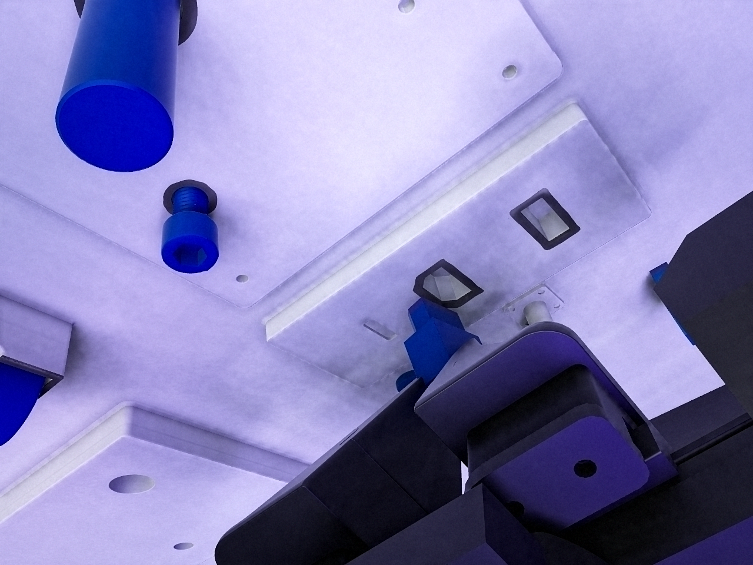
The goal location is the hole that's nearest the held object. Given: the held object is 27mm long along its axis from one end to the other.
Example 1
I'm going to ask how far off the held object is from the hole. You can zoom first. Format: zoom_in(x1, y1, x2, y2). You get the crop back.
zoom_in(300, 230, 480, 410)
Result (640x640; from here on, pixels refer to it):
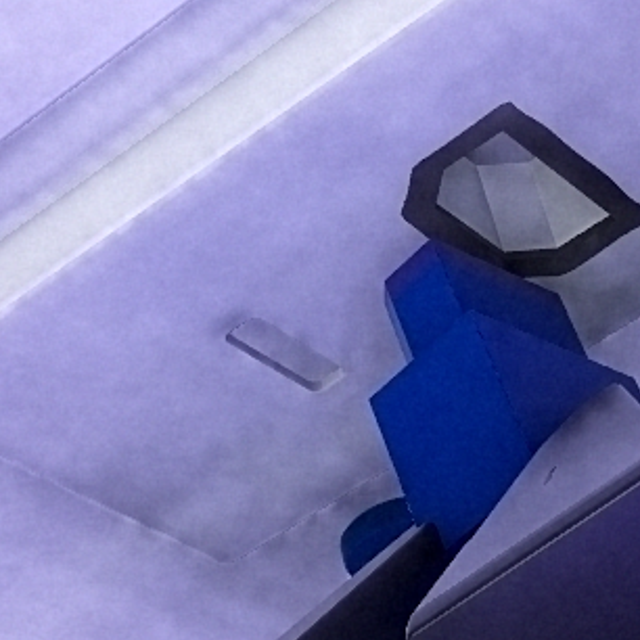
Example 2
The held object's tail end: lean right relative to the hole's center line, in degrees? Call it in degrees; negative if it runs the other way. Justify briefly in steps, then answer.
Leading end at [465, 295]
10 mm back along its center line: [503, 384]
If it were straight, that would be at [493, 389]
The difference has a component of 10.9 px right
At about 12.13 px/mm, that's 10.9 / 12.13 = 0.9 mm
Its tail end leans asin(0.9 / 10) = 5° that way, so its leading end points left
Final answer: 5
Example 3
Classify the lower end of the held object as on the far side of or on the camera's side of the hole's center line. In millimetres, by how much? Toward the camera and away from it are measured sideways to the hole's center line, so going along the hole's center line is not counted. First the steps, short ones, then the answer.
Leading end at [465, 295], hole at [518, 206]
Gap along the axis ≈ 9.2 mm
Pushed straight in, it lands at [441, 214]
Its miss has a component of 14.9 px towards the camera
Scale that way ≈ 7.01 px/mm
Offset = 14.9 / 7.01 = 2.1 mm
Final answer: camera's side, 2.1 mm
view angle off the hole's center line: 52°
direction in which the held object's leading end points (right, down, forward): [-0.26, -0.71, 0.66]
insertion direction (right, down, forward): [-0.18, -0.74, 0.65]
